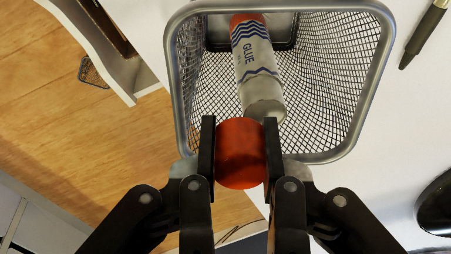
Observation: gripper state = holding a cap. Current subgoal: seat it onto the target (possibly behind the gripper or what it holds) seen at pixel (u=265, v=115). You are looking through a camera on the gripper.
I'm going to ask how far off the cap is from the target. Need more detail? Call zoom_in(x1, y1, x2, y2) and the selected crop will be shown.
zoom_in(130, 50, 320, 240)
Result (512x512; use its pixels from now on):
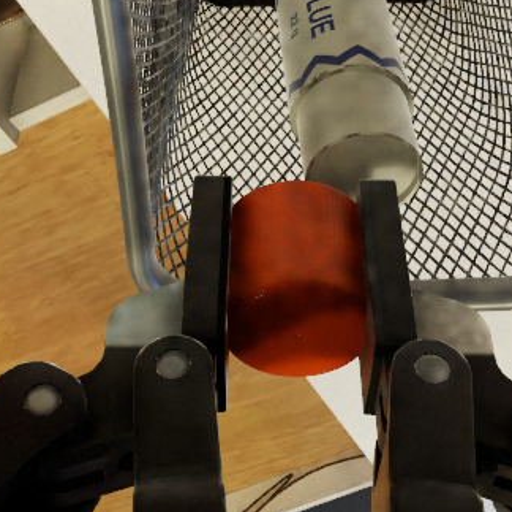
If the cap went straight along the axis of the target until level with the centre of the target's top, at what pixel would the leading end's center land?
[289, 189]
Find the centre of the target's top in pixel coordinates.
[364, 177]
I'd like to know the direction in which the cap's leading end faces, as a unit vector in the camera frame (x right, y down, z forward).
[0.01, -0.70, 0.71]
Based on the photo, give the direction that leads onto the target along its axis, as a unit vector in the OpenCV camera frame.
[-0.05, -0.70, 0.72]
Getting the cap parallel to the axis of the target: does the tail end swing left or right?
Right
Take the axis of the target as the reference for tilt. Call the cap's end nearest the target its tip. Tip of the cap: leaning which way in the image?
Right
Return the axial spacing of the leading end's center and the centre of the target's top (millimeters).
12
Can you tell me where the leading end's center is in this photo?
[294, 231]
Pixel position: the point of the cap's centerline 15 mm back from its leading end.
[296, 292]
